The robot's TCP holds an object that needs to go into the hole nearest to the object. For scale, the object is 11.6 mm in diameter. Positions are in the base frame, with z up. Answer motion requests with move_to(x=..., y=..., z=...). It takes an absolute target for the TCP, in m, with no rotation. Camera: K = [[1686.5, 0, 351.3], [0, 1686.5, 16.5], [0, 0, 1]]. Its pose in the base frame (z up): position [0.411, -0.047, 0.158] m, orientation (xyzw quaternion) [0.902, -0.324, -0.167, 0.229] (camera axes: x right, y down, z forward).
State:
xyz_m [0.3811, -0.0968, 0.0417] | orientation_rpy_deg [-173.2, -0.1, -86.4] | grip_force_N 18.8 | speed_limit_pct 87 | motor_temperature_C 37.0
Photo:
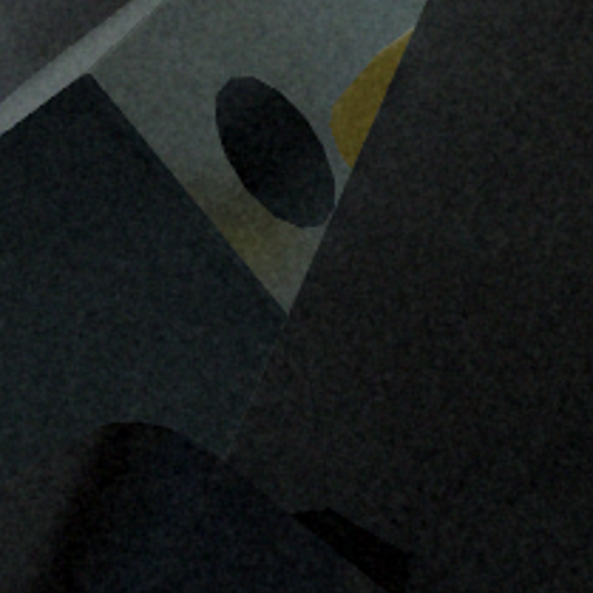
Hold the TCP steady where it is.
move_to(x=0.3811, y=-0.0968, z=0.0417)

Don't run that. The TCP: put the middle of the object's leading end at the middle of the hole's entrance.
move_to(x=0.3769, y=-0.0919, z=0.0438)
